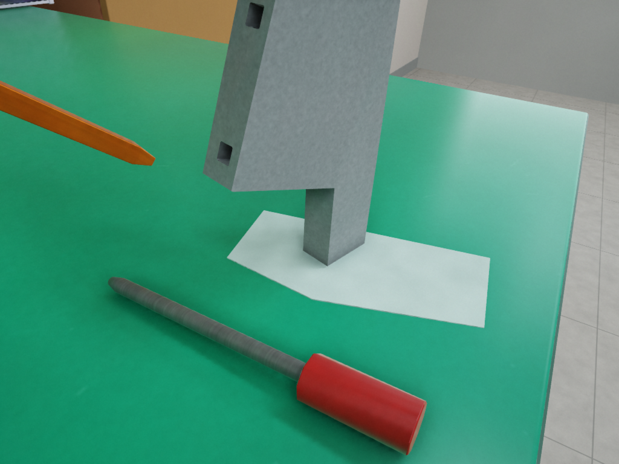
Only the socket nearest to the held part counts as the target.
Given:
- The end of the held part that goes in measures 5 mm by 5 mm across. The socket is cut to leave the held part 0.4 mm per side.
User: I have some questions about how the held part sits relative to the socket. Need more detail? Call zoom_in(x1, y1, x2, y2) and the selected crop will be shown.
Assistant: zoom_in(30, 30, 280, 280)
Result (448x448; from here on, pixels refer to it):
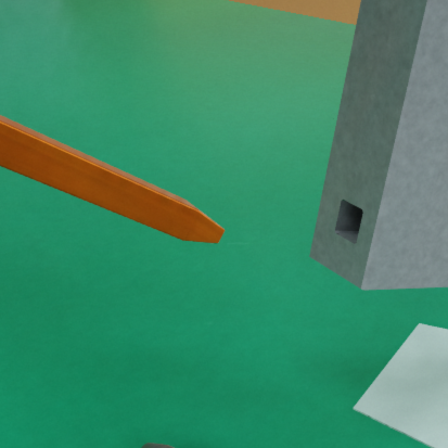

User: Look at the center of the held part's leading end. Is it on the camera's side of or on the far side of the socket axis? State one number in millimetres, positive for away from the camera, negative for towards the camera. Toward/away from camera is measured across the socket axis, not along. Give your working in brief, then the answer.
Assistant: Leading end at (218, 234), socket at (348, 221)
Gap along the axis ≈ 18.1 mm
Pushed straight in, it lands at (317, 237)
Its miss has a component of 30.9 px away from the camera
Scale that way ≈ 3.83 px/mm
Offset = 30.9 / 3.83 = 8.1 mm
=> 8.1

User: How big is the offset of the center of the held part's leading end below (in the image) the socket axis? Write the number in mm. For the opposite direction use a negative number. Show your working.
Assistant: Leading end at (218, 234), socket at (348, 221)
Gap along the axis ≈ 18.1 mm
Pushed straight in, it lands at (317, 237)
Its miss has a component of 16.9 px down in the image
Scale that way ≈ 6.18 px/mm
Offset = 16.9 / 6.18 = 2.7 mm
=> 2.7

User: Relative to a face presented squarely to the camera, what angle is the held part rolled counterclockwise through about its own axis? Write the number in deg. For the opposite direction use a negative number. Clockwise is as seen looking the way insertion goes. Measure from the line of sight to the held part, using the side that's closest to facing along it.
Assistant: -8

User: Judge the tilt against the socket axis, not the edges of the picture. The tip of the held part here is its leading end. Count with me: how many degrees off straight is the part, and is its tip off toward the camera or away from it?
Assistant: 4 degrees, away from the camera.

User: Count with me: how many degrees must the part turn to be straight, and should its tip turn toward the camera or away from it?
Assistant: 4 degrees, toward the camera.

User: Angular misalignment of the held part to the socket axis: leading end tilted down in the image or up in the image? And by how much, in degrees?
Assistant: down, 20°

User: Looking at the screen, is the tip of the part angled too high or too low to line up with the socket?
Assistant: Too low

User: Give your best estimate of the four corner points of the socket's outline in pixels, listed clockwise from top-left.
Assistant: (341, 198), (363, 210), (355, 244), (334, 232)

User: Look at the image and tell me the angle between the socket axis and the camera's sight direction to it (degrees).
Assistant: 51°

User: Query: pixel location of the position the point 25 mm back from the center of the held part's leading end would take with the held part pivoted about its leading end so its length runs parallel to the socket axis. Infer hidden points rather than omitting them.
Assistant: (37, 229)
